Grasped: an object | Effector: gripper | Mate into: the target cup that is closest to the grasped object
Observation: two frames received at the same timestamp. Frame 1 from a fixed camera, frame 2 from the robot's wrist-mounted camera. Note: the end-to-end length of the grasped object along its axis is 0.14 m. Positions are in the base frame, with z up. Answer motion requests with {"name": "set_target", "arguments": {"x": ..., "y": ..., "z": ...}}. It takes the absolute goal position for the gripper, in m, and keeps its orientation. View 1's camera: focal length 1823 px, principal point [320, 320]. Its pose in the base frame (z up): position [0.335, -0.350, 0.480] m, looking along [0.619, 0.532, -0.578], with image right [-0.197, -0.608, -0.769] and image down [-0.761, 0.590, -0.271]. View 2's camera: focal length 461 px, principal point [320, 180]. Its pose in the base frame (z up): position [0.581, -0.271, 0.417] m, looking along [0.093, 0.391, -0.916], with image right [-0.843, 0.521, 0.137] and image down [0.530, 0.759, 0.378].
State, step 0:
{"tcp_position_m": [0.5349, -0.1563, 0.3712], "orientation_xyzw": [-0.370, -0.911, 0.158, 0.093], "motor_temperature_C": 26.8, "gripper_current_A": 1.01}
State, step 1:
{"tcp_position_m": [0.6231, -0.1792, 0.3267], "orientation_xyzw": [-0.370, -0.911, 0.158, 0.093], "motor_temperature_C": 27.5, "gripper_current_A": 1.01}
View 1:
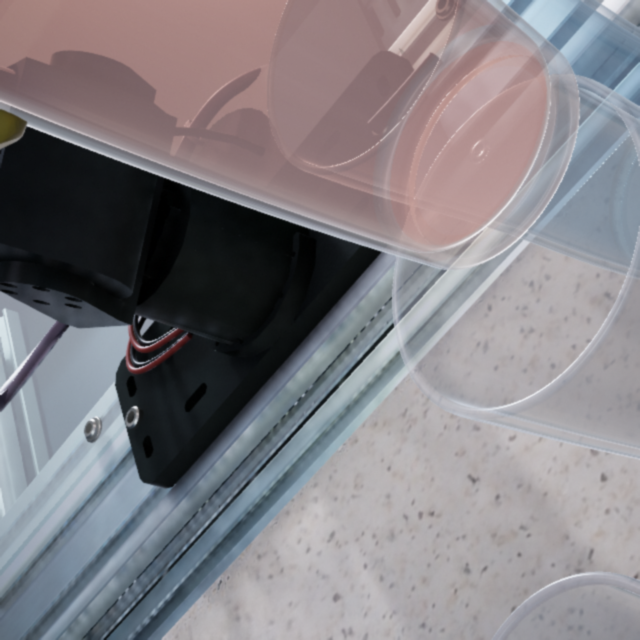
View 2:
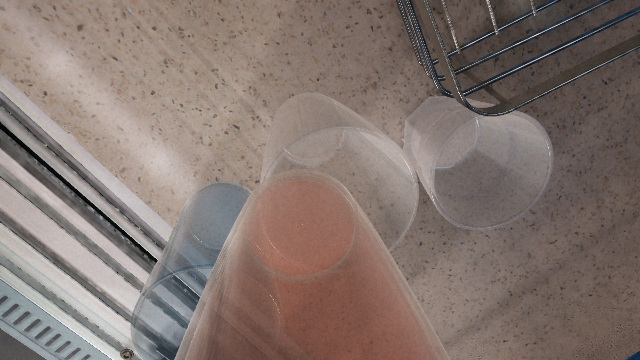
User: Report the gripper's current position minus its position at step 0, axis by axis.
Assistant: [0.0882, -0.0229, -0.0445]
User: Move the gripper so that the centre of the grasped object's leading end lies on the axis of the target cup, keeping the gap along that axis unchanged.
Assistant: {"name": "set_target", "arguments": {"x": 0.6019, "y": -0.1734, "z": 0.3267}}
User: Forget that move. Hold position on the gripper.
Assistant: {"name": "set_target", "arguments": {"x": 0.6231, "y": -0.1792, "z": 0.3267}}
